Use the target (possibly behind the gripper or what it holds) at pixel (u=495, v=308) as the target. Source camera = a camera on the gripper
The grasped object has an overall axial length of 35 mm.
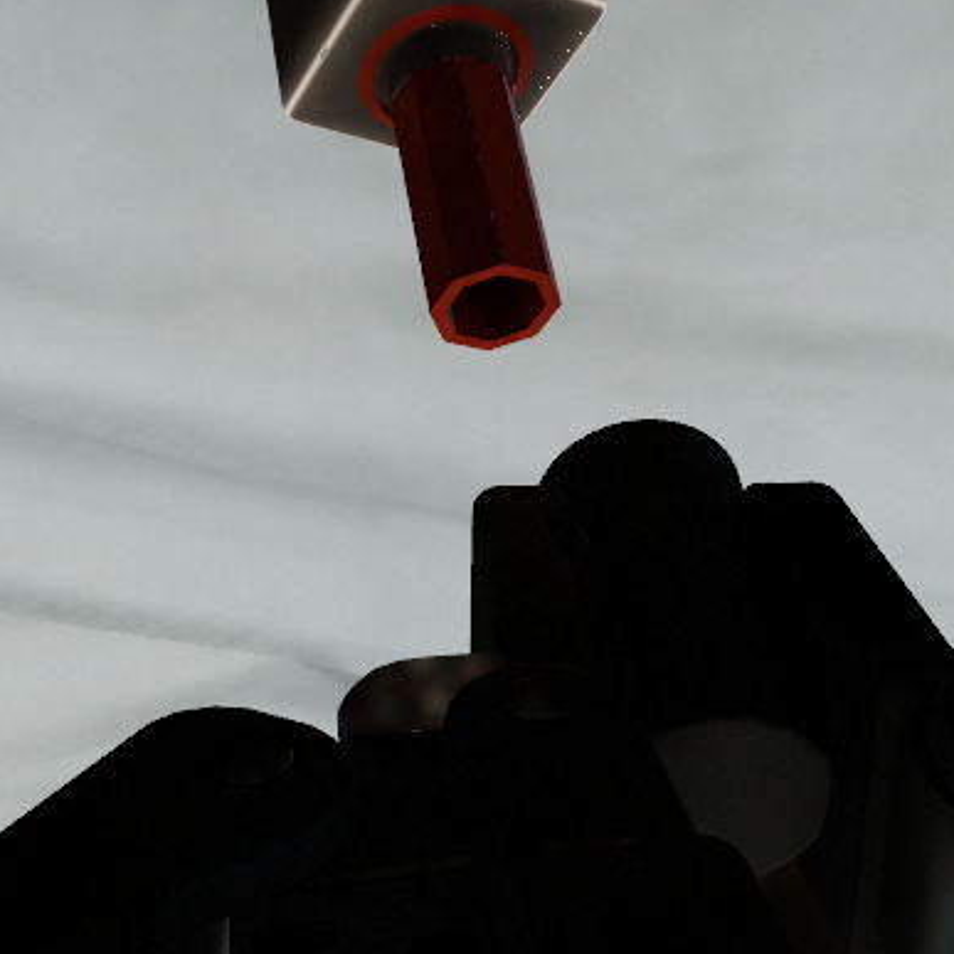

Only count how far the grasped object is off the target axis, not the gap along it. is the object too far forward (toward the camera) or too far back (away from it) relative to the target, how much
too far forward, 11.6 mm
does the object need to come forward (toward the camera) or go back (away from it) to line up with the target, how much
back, 11.6 mm
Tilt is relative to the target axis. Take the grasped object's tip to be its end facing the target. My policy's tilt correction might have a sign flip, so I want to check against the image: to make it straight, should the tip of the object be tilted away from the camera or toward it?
The tip should be tilted toward the camera.
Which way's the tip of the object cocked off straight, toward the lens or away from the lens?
Away
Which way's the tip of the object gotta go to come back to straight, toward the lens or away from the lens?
Toward
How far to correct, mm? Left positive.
8.2 mm
